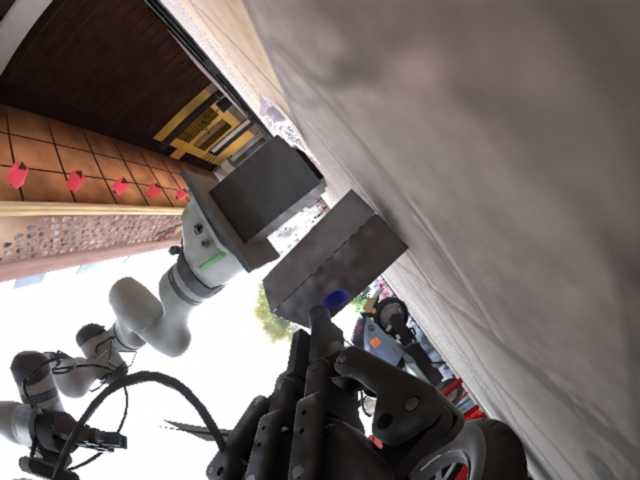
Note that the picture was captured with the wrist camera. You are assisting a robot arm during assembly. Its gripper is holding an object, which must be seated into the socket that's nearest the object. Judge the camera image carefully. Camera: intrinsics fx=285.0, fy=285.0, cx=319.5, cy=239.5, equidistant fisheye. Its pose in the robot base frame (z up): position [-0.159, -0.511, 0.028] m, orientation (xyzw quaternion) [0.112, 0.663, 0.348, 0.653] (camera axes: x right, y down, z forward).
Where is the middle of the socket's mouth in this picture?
(336, 299)

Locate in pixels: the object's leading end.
(318, 310)

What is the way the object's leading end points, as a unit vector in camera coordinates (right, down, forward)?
[-0.13, -0.55, 0.82]

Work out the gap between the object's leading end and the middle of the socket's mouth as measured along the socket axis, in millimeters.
3 mm

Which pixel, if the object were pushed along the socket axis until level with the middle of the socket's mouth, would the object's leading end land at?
(317, 307)

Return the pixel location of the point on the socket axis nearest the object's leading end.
(337, 302)

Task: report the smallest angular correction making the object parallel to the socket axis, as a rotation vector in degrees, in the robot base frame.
[-3, -8, -7]

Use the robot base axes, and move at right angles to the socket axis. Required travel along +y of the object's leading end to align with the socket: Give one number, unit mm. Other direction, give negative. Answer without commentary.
+5

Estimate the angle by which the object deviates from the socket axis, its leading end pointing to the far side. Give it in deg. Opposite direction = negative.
+5

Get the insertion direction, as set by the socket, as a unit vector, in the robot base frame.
[0.94, -0.35, 0.00]

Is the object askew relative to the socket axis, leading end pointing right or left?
right

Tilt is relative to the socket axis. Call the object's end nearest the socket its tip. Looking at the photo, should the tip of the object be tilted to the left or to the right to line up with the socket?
To the left.
